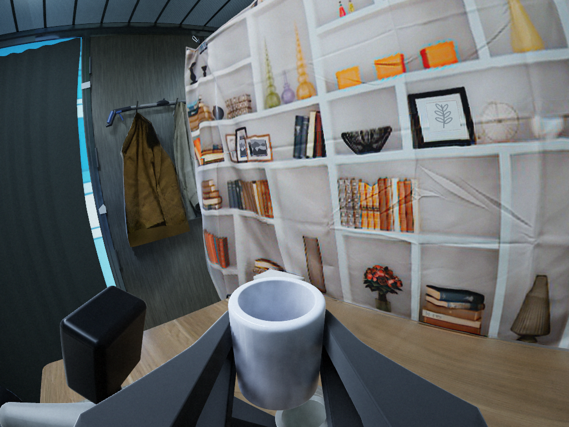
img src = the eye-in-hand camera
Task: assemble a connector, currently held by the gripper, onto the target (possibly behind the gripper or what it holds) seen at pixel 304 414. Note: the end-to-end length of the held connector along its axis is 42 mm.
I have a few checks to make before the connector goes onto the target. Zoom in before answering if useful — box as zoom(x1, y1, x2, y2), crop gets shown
zoom(210, 217, 420, 427)
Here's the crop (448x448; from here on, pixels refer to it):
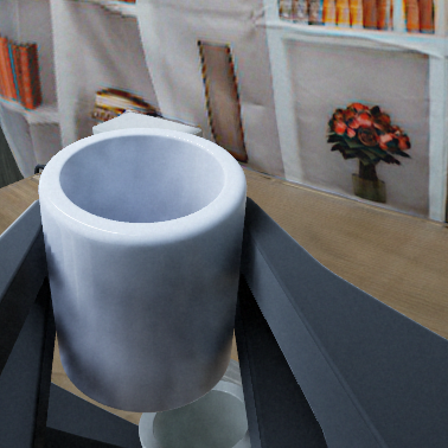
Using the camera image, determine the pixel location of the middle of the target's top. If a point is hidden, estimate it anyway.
[200, 421]
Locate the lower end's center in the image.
[145, 349]
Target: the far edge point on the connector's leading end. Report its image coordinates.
[137, 293]
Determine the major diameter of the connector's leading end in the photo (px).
171
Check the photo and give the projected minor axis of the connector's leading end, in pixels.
121
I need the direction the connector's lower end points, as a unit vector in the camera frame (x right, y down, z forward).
[0.00, 0.96, 0.27]
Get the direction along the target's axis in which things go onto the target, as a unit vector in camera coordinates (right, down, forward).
[0.15, 0.97, 0.16]
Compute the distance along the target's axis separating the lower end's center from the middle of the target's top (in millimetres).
19.0
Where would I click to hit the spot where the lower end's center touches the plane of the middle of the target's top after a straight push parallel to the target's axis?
[160, 410]
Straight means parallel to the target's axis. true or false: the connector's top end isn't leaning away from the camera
true
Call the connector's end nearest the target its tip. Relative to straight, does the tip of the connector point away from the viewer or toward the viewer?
away
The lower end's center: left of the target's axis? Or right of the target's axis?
left
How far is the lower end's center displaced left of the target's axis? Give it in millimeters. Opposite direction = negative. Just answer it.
7.8
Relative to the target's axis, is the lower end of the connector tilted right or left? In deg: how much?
8° left
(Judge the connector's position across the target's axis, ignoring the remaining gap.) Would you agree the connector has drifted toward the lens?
No
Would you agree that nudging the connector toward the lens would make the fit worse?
No
